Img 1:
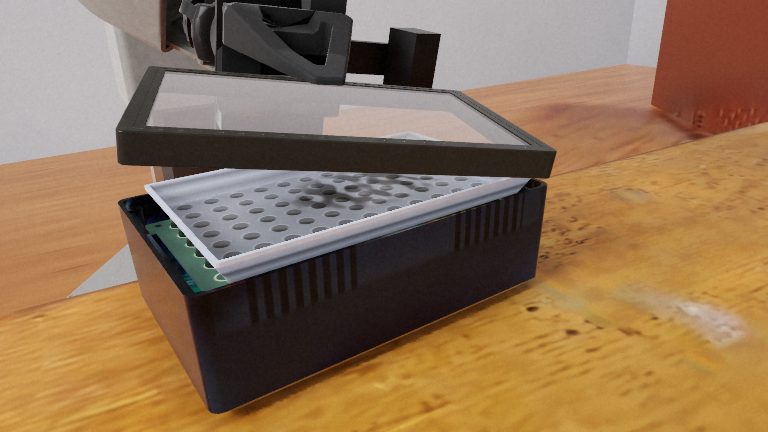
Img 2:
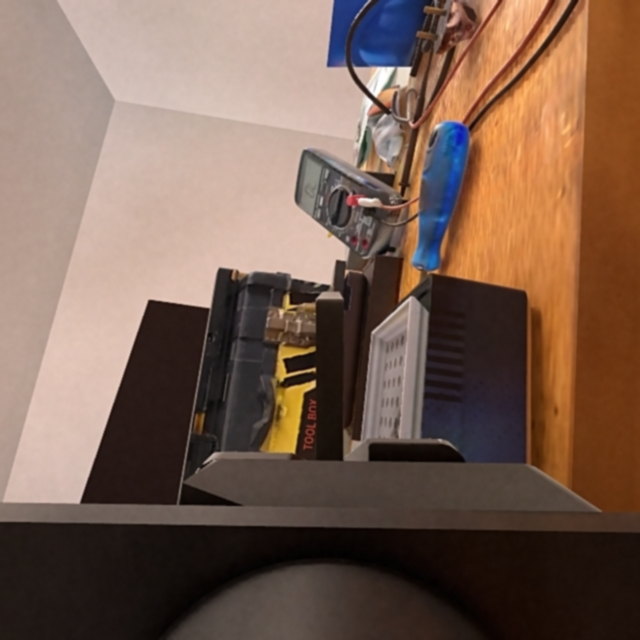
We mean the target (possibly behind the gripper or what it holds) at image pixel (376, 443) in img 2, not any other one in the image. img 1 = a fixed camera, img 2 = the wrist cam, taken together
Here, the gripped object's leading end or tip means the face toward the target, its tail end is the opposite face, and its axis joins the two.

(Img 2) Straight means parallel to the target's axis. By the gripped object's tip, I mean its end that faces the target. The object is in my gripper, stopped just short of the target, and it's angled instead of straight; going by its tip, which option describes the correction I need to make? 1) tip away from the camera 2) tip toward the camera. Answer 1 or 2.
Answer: 1
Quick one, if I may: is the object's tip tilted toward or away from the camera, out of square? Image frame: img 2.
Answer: Toward
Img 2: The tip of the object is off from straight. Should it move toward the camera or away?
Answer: away
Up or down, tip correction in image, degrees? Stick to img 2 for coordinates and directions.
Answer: Down 7°
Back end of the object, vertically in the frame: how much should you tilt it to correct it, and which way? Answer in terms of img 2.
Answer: 7°, up
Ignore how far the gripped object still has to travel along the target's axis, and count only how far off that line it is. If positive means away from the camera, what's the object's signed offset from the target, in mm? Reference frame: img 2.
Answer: -3.6 mm
